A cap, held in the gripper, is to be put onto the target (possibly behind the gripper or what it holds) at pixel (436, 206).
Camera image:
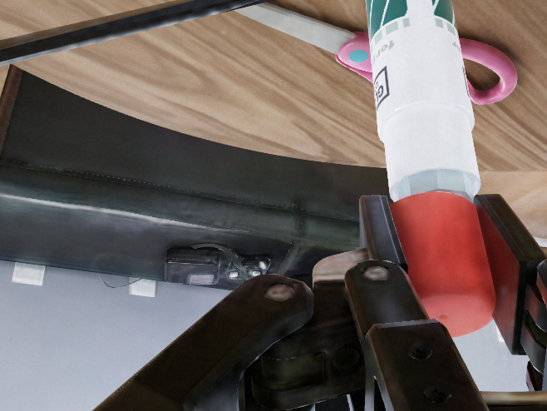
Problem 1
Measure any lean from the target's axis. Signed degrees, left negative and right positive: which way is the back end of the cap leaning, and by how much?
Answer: +2°
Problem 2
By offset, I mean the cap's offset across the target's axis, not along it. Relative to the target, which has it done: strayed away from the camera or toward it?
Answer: away
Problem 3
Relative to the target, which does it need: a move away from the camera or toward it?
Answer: toward
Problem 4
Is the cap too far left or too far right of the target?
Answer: left
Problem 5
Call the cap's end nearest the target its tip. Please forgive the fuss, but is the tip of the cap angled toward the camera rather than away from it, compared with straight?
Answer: No
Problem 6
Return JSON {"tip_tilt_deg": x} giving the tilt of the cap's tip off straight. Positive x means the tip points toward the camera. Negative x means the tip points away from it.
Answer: {"tip_tilt_deg": -9}
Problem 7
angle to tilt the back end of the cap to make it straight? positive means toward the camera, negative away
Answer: -9°
